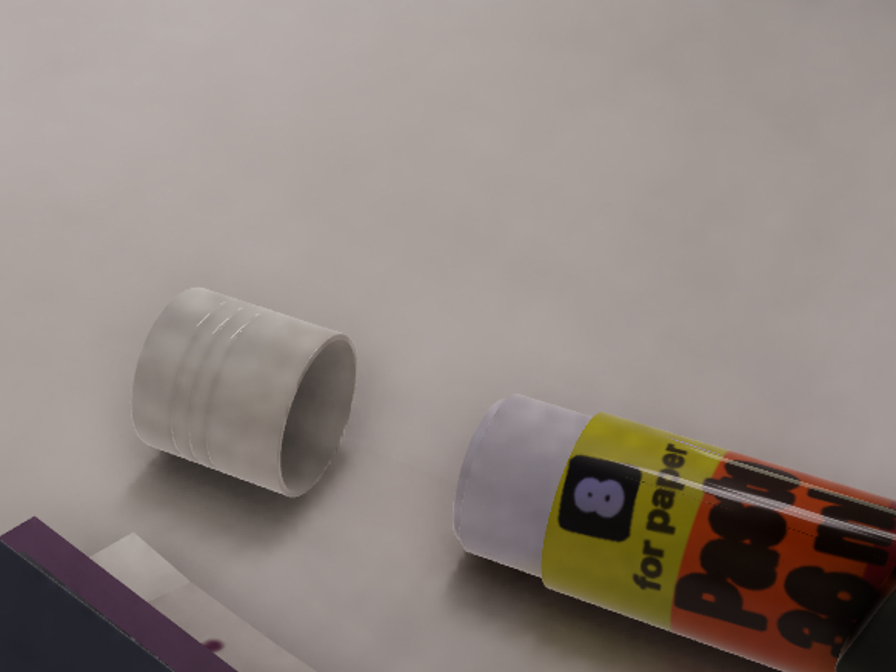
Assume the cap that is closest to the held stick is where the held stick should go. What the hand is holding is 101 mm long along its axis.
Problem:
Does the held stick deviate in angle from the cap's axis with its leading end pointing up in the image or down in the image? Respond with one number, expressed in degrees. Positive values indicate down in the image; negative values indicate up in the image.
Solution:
1
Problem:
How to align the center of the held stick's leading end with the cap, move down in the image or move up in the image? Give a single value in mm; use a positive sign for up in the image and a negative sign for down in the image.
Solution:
-0.5
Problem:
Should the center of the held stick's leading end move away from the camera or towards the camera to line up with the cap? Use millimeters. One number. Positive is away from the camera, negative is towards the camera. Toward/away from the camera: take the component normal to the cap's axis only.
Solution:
-3.0
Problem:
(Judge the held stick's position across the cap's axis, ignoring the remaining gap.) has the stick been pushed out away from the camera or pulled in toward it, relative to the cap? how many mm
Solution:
pushed out away from the camera, 3.0 mm
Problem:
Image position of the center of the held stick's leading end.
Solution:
[481, 468]
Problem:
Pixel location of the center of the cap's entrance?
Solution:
[319, 416]
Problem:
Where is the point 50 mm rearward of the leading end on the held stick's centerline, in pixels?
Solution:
[794, 571]
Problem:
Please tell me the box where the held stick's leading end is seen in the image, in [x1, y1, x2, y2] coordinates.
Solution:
[450, 396, 510, 540]
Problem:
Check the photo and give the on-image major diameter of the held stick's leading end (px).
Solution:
150 px
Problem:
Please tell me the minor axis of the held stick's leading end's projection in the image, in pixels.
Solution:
41 px
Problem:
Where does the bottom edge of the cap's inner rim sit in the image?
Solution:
[293, 492]
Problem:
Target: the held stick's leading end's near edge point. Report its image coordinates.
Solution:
[461, 461]
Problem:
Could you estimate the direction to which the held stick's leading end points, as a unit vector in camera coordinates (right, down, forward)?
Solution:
[-0.85, -0.26, 0.45]
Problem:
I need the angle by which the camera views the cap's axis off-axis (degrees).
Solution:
69 deg
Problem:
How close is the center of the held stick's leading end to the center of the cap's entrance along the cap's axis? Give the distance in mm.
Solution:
28.3 mm
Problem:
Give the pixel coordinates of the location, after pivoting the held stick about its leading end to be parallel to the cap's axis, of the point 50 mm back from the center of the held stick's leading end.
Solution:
[792, 576]
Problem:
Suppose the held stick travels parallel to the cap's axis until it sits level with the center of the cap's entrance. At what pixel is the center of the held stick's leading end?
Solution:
[326, 415]
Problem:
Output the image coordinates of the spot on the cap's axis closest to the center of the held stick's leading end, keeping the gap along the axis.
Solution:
[475, 469]
